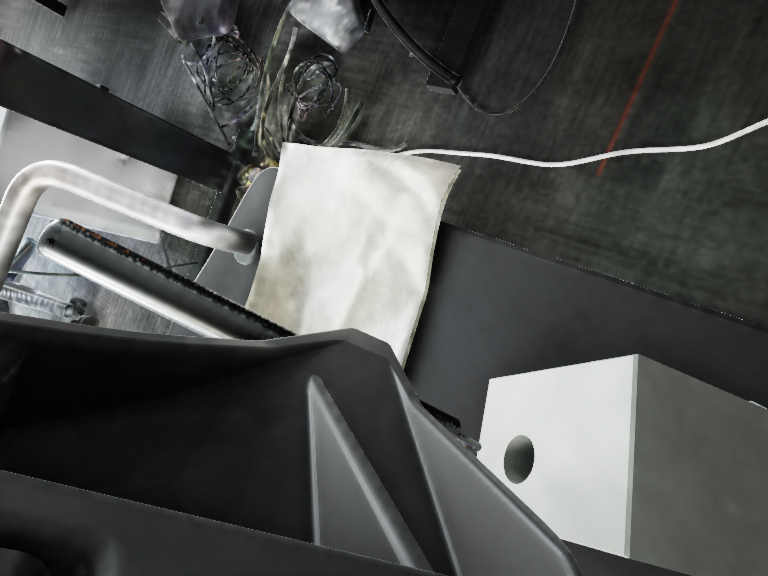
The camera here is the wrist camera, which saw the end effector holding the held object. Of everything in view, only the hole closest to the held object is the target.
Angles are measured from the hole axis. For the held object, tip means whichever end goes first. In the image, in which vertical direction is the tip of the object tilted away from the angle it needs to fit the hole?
Down

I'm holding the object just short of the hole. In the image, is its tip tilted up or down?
Down

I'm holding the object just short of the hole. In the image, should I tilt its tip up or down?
Up

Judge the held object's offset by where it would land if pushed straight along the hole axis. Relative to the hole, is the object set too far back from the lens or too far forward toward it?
Too far forward toward the lens, 1.5 mm.

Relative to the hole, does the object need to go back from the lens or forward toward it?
Back from the lens, 1.5 mm.
